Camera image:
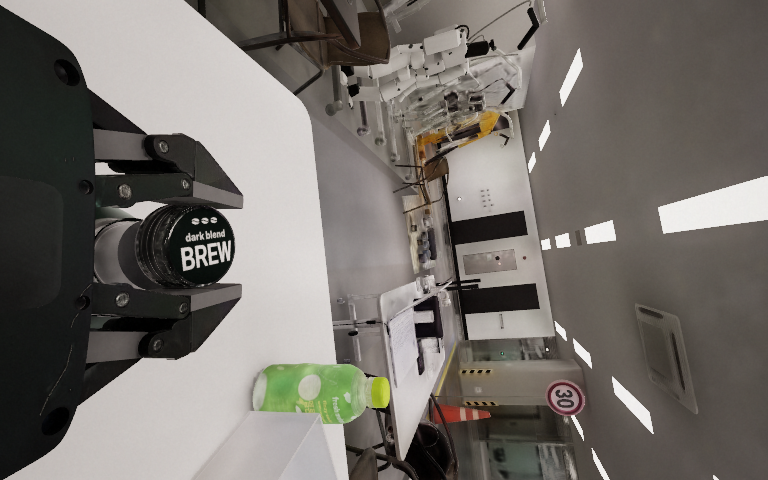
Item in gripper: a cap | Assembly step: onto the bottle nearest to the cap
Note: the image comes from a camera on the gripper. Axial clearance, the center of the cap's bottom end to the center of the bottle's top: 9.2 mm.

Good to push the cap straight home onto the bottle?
No. Swing the cap's back end 8 deg toward the top of the picture and 2 deg to the far side, pivoting on its leading end. Shift the cap 3 mm toward the bottom of the picture and 3 mm to the near side. Then guide it straight on.
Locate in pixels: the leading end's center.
(176, 245)
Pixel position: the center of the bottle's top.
(157, 254)
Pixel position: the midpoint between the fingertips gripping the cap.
(217, 246)
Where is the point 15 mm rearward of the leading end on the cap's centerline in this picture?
(201, 245)
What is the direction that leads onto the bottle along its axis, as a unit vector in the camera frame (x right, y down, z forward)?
[-0.95, 0.14, 0.29]
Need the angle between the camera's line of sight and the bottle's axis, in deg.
38 deg
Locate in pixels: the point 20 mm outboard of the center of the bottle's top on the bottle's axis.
(190, 249)
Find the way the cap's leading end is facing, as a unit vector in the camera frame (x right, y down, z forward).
[-0.95, 0.01, 0.31]
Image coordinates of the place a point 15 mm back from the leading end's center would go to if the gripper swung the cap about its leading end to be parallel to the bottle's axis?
(201, 241)
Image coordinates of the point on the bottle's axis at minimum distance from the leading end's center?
(172, 252)
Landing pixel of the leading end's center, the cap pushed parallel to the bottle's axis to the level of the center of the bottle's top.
(161, 248)
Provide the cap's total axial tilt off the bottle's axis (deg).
8 deg
